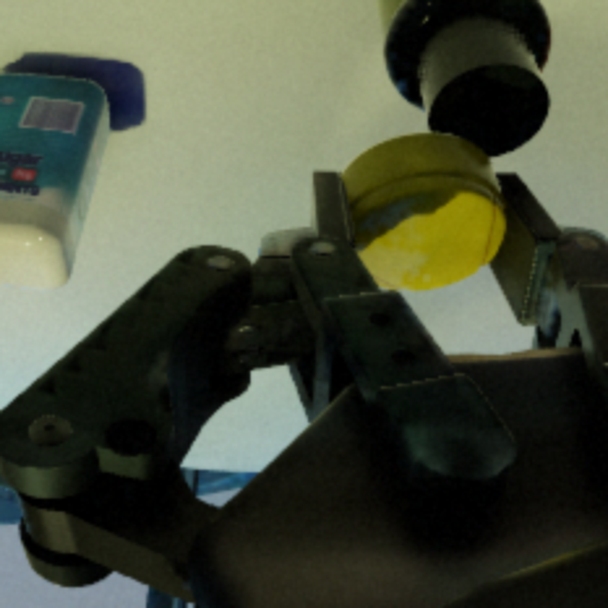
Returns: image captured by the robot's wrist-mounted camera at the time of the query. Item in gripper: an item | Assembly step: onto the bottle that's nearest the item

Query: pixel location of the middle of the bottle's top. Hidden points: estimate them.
(489, 113)
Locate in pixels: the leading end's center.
(415, 191)
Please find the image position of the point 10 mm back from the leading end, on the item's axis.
(420, 222)
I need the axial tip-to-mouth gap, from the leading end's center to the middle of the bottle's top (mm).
17.2
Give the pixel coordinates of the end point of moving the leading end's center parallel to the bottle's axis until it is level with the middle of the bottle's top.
(407, 142)
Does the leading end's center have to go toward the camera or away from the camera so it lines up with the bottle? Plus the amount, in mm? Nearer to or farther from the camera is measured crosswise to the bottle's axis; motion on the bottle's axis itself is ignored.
3.0 mm toward
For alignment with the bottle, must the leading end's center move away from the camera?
no
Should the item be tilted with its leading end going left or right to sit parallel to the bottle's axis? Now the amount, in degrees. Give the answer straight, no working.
1° right
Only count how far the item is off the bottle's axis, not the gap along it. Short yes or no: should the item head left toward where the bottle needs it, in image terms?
No
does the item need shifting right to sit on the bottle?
yes
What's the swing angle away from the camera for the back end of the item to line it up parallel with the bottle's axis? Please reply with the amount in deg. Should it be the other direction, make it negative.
-1
